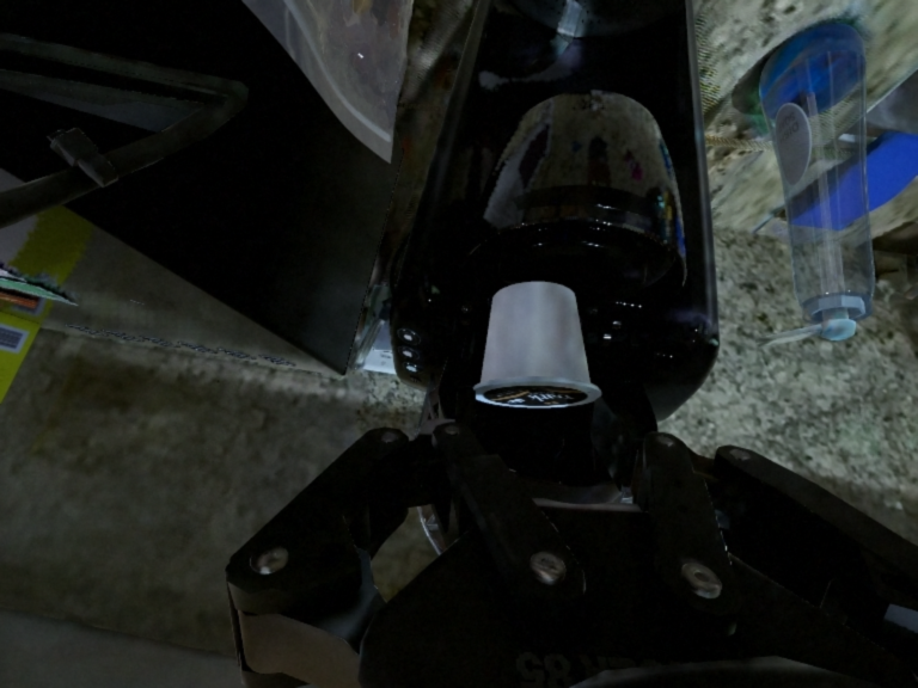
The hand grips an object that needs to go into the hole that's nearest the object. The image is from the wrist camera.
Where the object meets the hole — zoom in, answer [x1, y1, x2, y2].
[380, 160, 720, 500]
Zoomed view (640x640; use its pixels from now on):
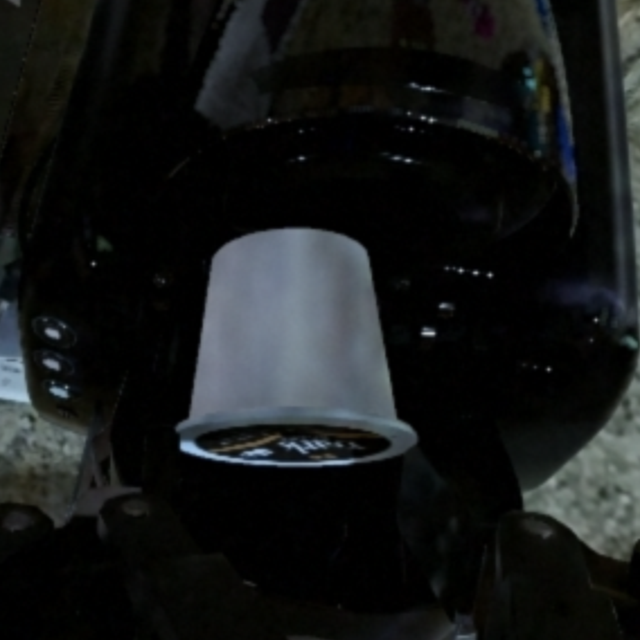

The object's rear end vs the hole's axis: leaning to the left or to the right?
Right

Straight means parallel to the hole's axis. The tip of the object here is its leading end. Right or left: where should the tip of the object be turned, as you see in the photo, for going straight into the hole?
right

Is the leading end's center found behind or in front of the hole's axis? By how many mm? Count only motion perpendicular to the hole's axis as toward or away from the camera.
In front, 3.8 mm

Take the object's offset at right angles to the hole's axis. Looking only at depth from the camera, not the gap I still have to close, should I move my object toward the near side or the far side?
Toward the far side.
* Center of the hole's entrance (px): (354,227)
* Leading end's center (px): (288,264)
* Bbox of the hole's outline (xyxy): [256, 177, 458, 267]
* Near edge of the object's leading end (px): (289,227)
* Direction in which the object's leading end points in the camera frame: [0.05, -0.95, 0.32]
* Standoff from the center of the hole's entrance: 12.6 mm
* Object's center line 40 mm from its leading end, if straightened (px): (267,430)
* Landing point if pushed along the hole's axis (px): (294,216)
